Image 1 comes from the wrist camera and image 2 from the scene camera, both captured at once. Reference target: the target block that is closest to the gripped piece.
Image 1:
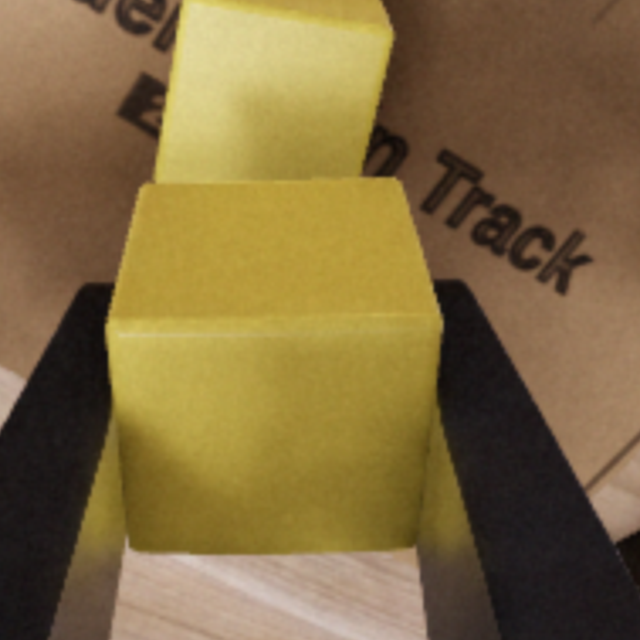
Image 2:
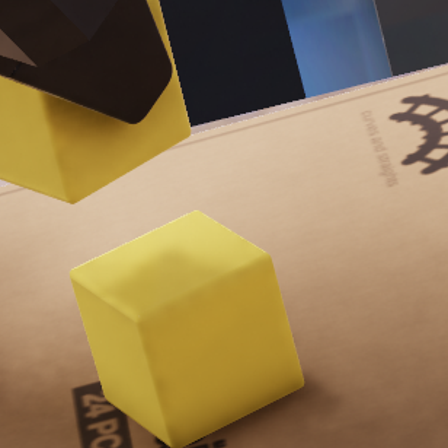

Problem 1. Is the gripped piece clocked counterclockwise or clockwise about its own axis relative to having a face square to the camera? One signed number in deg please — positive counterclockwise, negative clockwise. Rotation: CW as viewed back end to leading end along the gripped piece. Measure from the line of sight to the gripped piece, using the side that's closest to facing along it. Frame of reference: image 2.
33
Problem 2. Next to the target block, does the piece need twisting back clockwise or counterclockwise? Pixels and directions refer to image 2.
clockwise
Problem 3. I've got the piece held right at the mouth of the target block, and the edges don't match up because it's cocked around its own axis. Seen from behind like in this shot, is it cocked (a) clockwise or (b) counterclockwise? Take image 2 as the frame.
b
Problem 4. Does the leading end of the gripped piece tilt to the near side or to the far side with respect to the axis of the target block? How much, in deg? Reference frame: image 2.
0°
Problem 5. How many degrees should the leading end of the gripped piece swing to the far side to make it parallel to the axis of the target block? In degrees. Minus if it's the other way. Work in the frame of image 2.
0
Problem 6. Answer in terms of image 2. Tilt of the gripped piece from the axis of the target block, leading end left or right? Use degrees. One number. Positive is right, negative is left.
-1
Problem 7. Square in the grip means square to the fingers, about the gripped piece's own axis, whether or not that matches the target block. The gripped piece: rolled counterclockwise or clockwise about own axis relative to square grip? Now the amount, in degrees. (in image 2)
1° counterclockwise
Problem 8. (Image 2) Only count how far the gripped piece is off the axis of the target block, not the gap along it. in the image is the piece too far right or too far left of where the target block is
too far left
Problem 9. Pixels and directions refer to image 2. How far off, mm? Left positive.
8.2 mm
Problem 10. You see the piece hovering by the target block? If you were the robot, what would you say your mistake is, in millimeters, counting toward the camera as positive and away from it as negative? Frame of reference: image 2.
+5.0 mm
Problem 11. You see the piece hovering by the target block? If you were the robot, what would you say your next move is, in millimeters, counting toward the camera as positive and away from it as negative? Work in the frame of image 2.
-5.0 mm
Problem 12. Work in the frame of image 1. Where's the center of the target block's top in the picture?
(271, 111)
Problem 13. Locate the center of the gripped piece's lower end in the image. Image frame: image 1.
(271, 290)
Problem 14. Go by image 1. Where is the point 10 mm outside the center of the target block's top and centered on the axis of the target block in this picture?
(271, 146)
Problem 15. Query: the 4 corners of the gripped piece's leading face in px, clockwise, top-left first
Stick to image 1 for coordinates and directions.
(139, 179), (401, 173), (388, 385), (154, 389)
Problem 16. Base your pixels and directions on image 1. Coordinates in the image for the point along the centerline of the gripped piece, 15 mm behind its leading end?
(273, 378)
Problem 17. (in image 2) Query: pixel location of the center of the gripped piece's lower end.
(84, 155)
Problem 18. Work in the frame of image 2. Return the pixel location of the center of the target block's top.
(167, 261)
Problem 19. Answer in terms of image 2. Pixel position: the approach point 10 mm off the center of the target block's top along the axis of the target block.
(152, 207)
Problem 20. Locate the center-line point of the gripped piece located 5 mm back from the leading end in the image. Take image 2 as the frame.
(77, 127)
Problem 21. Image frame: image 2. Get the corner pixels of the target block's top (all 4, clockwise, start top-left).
(64, 269), (197, 206), (273, 252), (136, 319)
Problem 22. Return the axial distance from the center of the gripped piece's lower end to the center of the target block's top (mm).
24.5
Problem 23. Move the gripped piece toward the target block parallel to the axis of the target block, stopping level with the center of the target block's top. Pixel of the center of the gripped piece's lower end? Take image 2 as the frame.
(122, 288)
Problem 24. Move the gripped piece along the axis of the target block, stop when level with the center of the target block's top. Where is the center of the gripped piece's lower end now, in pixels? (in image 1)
(270, 183)
